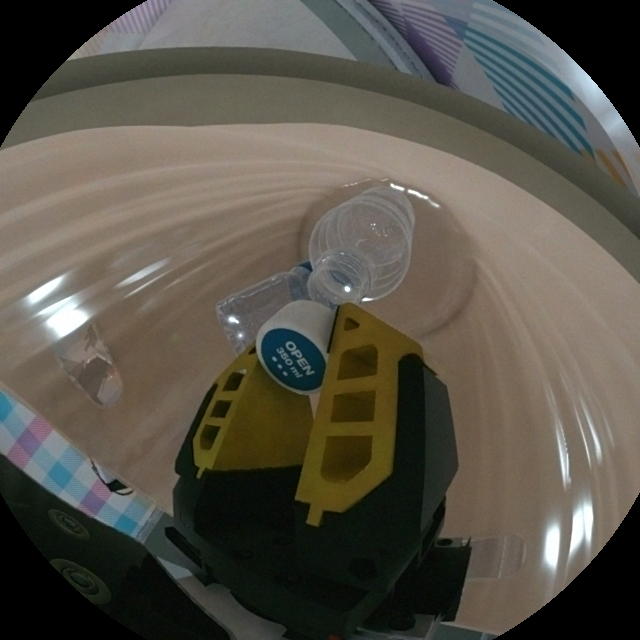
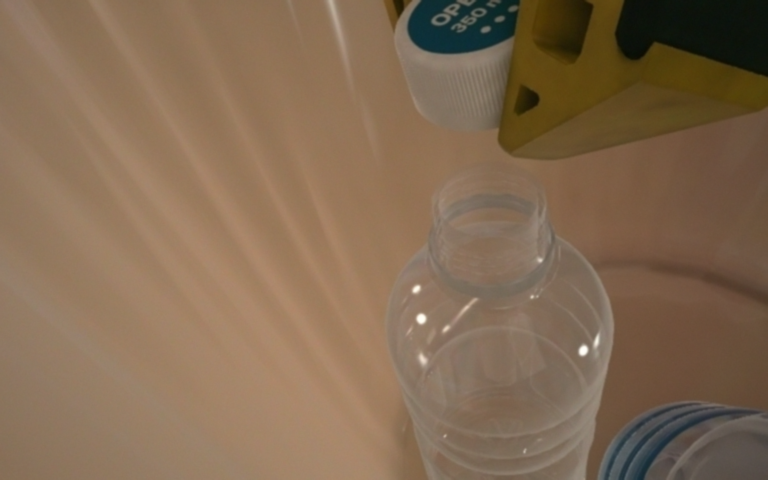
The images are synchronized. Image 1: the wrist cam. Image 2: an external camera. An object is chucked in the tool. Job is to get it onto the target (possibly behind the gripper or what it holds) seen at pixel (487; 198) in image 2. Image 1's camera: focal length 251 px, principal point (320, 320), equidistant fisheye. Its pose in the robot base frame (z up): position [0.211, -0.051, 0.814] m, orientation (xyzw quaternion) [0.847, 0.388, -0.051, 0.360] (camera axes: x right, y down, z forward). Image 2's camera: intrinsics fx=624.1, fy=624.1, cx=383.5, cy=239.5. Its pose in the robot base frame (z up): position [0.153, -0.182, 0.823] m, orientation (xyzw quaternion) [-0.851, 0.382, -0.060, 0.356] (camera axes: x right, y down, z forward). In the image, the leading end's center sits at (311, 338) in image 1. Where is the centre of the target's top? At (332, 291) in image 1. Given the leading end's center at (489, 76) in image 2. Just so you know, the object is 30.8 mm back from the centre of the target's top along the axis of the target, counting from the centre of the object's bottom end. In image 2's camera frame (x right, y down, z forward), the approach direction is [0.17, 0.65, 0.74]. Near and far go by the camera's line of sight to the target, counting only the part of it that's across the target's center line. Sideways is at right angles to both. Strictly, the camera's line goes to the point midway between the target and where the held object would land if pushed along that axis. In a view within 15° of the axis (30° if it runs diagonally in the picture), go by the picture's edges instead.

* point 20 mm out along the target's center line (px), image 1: (316, 316)
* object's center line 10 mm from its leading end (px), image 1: (298, 353)
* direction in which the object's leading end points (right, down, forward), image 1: [0.40, -0.44, 0.80]
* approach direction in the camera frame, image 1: [0.37, -0.57, 0.74]
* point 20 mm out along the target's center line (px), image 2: (483, 129)
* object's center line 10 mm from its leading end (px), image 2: (479, 32)
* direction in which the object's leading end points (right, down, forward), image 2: [0.31, 0.60, 0.74]
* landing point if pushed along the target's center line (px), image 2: (495, 190)
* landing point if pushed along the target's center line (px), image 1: (338, 296)

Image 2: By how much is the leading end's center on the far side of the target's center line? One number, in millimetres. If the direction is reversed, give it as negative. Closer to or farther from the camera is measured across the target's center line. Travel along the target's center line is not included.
2.6

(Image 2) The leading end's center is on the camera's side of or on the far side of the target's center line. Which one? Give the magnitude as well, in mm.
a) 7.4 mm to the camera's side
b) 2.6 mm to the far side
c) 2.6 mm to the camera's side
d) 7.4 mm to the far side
b

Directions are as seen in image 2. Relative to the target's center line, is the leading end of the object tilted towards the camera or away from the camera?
away

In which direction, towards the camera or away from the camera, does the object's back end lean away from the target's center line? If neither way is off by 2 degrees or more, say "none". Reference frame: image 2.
towards

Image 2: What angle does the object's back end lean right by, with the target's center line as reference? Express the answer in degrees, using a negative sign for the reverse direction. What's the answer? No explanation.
-8

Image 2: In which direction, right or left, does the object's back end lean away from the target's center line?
left

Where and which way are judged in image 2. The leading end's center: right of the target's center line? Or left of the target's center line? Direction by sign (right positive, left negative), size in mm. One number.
1.8

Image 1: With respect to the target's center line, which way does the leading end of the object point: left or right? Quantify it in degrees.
6 degrees right

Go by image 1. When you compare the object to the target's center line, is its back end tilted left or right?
left
